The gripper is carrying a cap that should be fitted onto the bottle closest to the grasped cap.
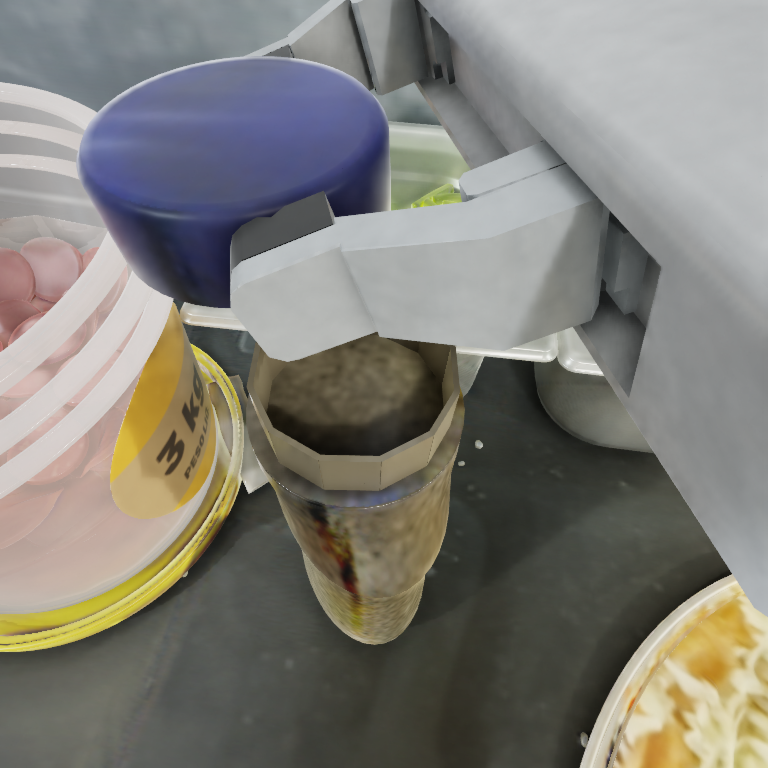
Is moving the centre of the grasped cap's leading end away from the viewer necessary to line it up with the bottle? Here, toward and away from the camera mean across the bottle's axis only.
no

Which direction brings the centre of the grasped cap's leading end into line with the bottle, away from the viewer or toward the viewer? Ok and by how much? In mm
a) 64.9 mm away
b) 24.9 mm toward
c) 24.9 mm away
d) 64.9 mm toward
b

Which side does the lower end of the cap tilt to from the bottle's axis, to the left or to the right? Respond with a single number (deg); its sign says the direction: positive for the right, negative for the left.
3

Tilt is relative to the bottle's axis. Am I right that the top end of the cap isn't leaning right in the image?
Yes

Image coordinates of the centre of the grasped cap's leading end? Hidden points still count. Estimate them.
(259, 214)

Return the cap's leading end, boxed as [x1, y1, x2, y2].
[123, 143, 391, 312]

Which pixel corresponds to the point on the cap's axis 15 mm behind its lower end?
(241, 147)

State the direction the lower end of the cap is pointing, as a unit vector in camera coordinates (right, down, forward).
[0.02, 0.56, 0.83]

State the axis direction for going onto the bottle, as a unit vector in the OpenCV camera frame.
[-0.03, 0.56, 0.83]

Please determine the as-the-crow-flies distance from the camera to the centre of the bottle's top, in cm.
11.3 cm

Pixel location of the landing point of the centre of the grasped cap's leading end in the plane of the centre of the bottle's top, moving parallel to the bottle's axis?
(278, 299)

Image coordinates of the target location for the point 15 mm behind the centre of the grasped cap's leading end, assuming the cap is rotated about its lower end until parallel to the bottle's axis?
(244, 147)
